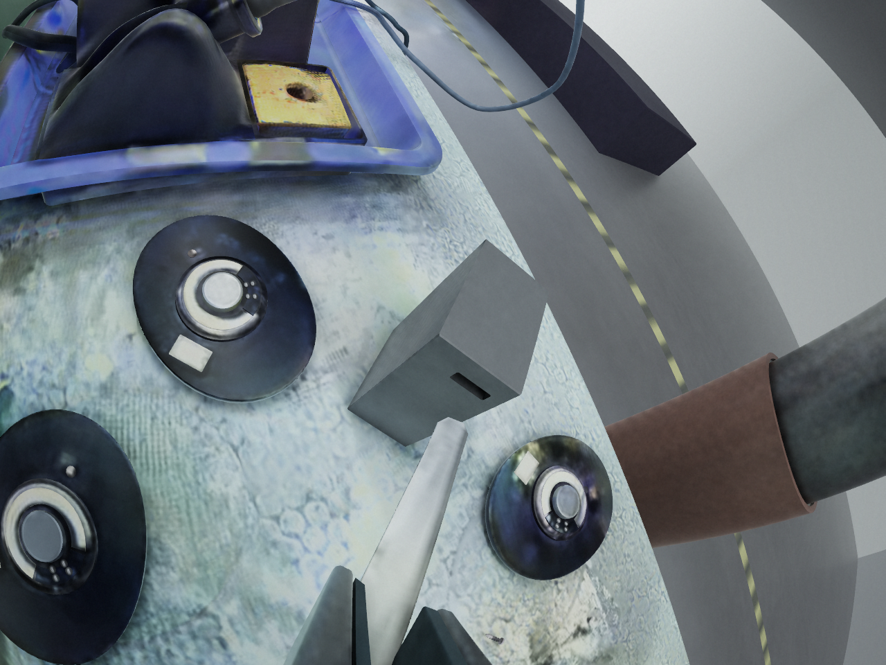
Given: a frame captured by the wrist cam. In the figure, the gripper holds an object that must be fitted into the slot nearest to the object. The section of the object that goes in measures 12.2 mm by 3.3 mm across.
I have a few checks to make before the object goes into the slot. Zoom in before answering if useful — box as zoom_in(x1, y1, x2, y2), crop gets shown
zoom_in(300, 340, 580, 620)
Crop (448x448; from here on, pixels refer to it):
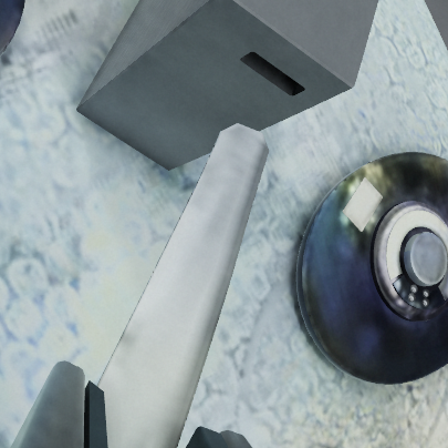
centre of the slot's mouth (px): x=272, y=74
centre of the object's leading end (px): x=248, y=131
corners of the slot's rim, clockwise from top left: x=238, y=59, x=252, y=50, x=306, y=89, x=291, y=96
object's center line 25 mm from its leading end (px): x=206, y=241
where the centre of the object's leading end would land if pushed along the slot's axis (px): x=272, y=69
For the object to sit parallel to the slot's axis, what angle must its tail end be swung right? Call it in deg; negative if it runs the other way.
-1.0
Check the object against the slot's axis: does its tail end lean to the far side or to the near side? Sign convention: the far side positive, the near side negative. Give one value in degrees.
-11.7
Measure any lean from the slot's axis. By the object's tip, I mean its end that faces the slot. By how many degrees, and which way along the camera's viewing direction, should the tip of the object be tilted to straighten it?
11.7° toward the camera
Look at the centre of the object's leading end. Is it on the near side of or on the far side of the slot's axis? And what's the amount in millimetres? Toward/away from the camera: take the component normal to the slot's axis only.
2 mm to the near side
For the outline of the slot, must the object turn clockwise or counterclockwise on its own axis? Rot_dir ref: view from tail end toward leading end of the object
clockwise
